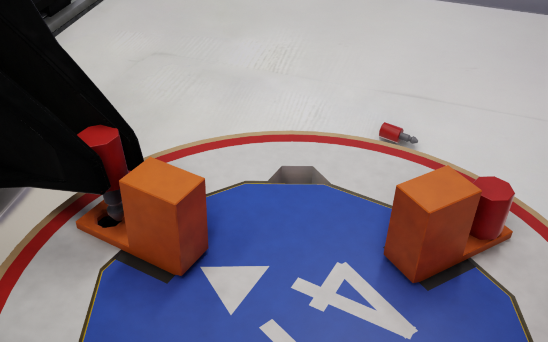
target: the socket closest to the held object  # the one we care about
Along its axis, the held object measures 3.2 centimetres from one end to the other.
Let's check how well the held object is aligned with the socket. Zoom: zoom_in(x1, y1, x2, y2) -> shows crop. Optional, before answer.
zoom_in(50, 120, 180, 250)
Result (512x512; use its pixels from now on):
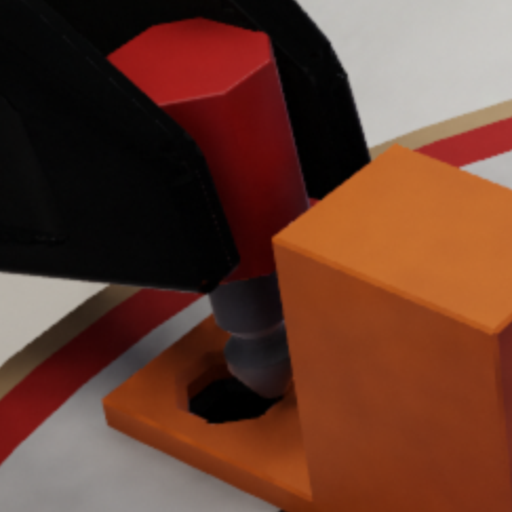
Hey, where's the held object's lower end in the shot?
(274, 390)
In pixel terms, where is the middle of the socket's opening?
(234, 384)
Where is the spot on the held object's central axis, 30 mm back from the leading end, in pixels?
(191, 74)
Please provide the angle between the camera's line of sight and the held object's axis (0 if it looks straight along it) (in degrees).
53.2°
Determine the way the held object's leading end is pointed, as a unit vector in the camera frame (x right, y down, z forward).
[0.06, 0.82, 0.57]
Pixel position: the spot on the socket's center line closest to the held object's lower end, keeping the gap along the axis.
(231, 371)
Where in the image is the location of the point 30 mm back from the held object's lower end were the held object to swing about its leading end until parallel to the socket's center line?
(222, 84)
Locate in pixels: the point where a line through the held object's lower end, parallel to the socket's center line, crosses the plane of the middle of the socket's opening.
(276, 403)
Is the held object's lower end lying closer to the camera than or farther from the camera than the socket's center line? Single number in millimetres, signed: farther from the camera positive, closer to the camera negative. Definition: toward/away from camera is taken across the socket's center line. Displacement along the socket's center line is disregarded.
-3.4
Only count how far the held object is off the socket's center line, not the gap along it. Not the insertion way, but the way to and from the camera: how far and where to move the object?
3.4 mm farther from the camera
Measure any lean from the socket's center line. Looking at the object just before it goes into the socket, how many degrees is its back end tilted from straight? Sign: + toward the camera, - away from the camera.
-4.0°
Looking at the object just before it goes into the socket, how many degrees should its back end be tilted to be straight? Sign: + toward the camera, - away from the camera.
+4.0°
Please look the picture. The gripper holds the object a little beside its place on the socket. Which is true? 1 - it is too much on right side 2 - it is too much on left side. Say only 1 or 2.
1
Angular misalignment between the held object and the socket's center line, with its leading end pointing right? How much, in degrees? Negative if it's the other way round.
3.8
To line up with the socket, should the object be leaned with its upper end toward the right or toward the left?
Its upper end should be leaned toward the right.
